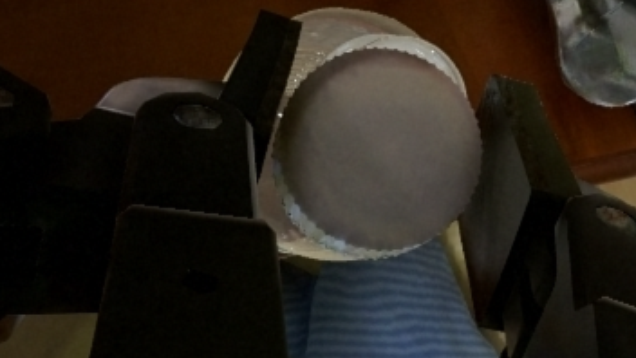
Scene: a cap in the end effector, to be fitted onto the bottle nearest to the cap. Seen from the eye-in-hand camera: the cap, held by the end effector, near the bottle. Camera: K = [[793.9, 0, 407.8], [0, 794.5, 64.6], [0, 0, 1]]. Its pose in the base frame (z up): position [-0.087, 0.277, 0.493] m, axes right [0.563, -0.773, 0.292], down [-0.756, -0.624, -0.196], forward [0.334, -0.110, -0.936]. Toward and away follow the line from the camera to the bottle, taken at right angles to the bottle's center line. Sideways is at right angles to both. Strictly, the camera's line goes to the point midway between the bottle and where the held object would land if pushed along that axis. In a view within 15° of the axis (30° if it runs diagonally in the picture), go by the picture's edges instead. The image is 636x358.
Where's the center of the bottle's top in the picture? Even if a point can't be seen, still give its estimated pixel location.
(405,99)

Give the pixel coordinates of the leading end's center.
(368,162)

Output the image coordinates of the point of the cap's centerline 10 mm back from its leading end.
(378,150)

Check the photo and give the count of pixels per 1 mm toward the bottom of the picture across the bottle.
5.4

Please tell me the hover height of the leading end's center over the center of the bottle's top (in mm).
18

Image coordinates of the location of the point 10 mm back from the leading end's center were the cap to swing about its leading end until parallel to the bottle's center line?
(384,156)

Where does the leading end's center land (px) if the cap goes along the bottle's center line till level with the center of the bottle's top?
(343,170)

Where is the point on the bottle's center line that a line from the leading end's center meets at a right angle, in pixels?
(436,83)

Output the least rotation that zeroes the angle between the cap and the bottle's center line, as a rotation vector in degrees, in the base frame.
[8, 0, 0]

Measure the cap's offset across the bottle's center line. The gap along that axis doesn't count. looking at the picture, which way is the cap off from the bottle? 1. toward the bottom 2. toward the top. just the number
1

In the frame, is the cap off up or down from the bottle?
down

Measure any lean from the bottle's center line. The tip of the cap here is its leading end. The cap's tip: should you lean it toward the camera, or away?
toward

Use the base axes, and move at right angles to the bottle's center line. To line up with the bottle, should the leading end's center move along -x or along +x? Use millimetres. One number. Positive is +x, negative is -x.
18

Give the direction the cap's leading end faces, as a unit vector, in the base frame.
[-0.01, -0.13, -0.99]

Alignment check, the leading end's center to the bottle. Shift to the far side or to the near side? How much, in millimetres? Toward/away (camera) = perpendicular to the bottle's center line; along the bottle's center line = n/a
16 mm to the far side

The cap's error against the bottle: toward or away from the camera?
Toward

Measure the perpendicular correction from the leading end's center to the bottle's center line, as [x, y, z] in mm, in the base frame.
[17.6, -1.4, 0.0]

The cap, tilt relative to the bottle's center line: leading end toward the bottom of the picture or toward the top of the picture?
down

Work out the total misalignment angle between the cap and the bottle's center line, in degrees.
8
